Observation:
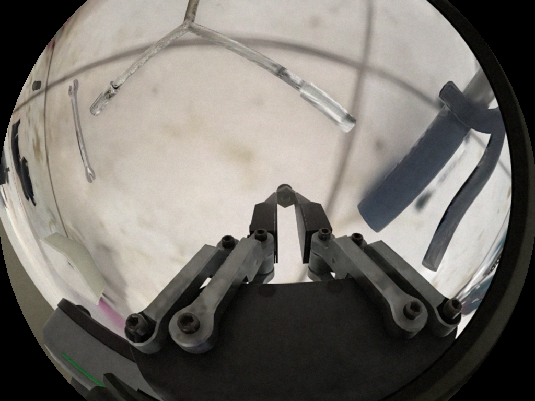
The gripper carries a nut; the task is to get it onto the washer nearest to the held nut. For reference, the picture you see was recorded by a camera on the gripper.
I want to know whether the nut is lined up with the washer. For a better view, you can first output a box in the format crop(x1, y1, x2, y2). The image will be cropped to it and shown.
crop(240, 130, 340, 230)
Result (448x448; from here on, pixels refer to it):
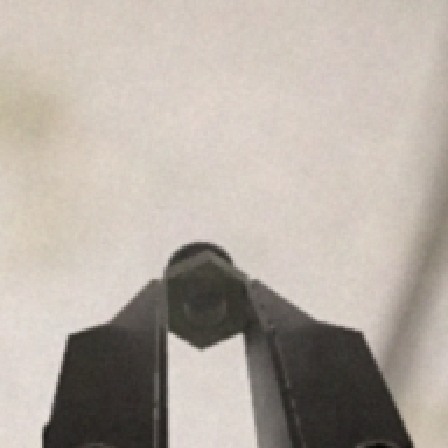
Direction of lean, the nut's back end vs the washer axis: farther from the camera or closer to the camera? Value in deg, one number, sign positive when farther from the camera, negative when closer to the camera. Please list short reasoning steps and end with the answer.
If it were straight, the nut would be seen about 22° from end-on
It's seen about 24° from end-on
Its back end leans 24 - 22 = 2° farther from the camera, so its leading end points closer to the camera
Final answer: +2
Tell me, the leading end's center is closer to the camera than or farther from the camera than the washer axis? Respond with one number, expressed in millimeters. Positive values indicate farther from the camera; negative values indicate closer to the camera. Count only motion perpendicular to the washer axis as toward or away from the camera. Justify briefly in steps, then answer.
Leading end at (203, 292), washer at (200, 280)
Gap along the axis ≈ 9.5 mm
Pushed straight on, it lands at (201, 272)
Its miss has a component of 8.0 px closer to the camera
Scale that way ≈ 5.24 px/mm
Offset = 8.0 / 5.24 = 1.5 mm
Final answer: -1.5
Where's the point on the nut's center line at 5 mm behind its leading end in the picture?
(205, 305)
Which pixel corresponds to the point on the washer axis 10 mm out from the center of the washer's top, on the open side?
(203, 302)
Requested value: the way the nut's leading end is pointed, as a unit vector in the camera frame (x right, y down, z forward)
[0.04, -0.43, 0.90]
